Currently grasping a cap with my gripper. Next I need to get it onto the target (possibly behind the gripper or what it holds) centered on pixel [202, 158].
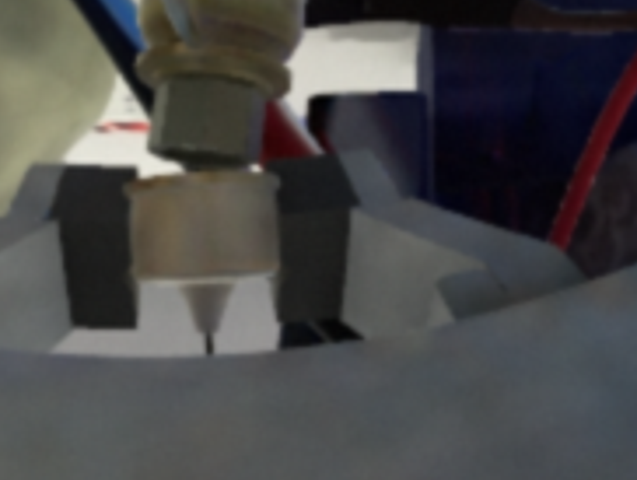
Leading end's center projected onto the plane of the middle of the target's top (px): (204, 164)

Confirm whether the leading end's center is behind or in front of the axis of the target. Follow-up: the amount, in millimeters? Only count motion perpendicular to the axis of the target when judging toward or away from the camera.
Can't tell exactly from this view: somewhere between 0.0 mm and 10.0 mm behind. I'd look again from closer, or from another side.
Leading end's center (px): (201, 185)

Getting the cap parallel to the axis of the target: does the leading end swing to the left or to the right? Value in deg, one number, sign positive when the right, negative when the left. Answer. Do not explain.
+10

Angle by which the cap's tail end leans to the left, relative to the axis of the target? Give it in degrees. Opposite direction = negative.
-10
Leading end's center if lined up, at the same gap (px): (199, 179)
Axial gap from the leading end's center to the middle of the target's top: 2.8 mm
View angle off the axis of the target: 79 degrees
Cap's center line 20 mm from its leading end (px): (208, 338)
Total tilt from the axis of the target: 10 degrees
